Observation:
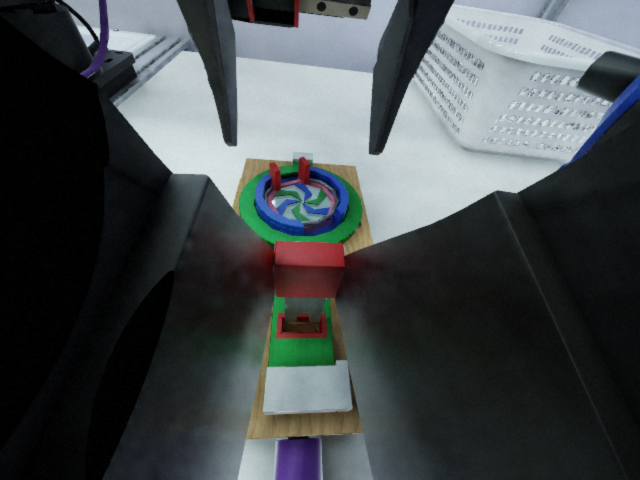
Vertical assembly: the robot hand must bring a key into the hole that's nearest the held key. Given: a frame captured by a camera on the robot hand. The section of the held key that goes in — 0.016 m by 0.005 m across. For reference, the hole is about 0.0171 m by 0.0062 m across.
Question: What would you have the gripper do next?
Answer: Move the key 0.24 cm to the near side. Then push it straight in.

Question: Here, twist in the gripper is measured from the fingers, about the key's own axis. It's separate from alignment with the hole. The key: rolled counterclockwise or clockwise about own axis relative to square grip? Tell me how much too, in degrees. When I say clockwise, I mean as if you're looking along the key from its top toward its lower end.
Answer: Counterclockwise, 1°

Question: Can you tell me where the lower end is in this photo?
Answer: (302, 319)

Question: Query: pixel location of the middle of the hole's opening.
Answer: (301, 325)

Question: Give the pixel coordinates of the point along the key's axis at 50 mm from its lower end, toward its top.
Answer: (309, 256)

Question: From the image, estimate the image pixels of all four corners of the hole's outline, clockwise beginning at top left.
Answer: (283, 318), (320, 318), (321, 332), (282, 332)

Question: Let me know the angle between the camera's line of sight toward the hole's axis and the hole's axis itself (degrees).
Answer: 20°

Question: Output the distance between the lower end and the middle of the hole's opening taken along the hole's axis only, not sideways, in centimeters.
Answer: 0.08 cm

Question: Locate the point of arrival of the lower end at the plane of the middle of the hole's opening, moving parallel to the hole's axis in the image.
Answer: (302, 320)
